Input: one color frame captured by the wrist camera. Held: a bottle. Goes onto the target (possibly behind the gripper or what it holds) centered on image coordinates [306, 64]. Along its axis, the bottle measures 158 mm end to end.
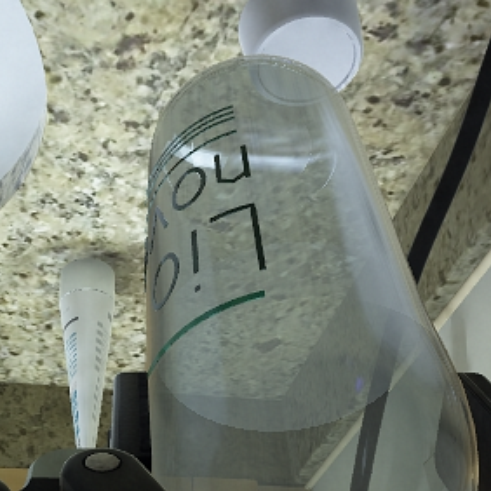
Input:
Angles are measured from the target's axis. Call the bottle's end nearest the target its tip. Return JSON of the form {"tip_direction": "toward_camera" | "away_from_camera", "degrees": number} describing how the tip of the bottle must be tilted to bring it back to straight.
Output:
{"tip_direction": "toward_camera", "degrees": 12}

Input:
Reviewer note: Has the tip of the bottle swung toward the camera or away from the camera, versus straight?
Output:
The tip has swung 12° away from the camera.

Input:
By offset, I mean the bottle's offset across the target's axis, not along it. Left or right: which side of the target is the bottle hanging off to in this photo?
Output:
left
